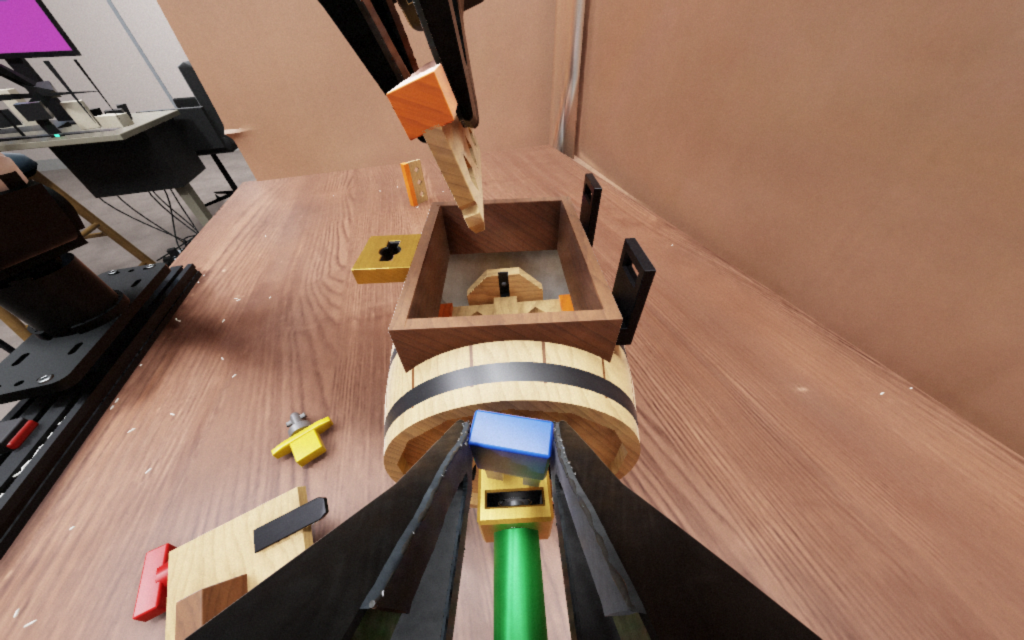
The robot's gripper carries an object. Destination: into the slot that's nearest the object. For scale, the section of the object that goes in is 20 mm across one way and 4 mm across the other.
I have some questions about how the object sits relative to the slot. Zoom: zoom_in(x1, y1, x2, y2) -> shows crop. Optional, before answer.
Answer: zoom_in(430, 350, 630, 550)
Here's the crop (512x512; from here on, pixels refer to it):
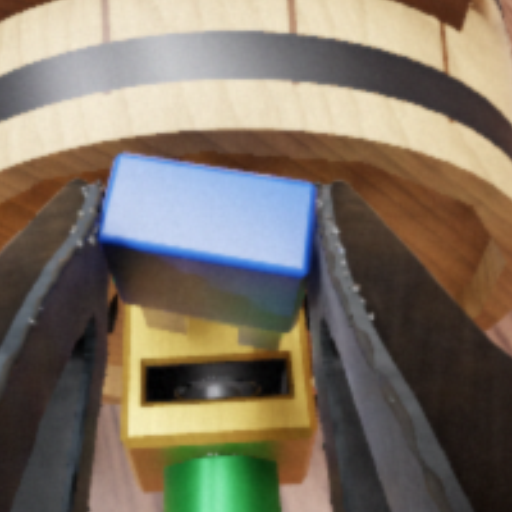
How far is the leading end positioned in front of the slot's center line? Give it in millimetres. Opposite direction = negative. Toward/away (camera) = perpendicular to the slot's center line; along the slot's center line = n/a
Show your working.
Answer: Leading end at (214, 329), slot at (216, 378)
Gap along the axis ≈ 1.5 mm
Pushed straight in, it lands at (214, 333)
Its miss has a component of 44.7 px away from the viewer
Scale that way ≈ 7.18 px/mm
Offset = 44.7 / 7.18 = 6.2 mm
So: -6.2
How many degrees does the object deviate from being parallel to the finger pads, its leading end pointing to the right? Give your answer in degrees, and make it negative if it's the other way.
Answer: 0
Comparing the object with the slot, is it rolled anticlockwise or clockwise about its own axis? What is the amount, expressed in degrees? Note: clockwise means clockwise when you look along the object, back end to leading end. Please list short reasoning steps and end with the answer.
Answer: Across its leading end, its midline runs from (153, 318) to (277, 341)
Matched to the slot, that would run from (151, 333) to (277, 326)
So it's rolled about 12° clockwise
So: 12° clockwise
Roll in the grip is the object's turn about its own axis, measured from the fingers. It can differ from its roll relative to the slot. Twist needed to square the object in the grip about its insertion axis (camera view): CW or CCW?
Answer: CCW
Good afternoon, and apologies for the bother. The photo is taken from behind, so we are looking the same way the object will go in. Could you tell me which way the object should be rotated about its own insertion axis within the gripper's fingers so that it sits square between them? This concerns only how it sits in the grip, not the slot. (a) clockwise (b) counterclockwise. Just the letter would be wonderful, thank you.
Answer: b
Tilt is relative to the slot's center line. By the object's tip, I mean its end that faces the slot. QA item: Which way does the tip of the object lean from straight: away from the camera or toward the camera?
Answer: The tip leans 8° away from the camera.
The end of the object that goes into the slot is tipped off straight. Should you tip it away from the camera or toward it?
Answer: toward
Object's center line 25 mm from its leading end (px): (211, 282)
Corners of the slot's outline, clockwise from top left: (144, 362), (287, 354), (291, 394), (143, 403)
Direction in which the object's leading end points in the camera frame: [0.02, 0.63, 0.77]
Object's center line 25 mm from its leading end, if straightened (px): (210, 256)
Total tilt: 8°
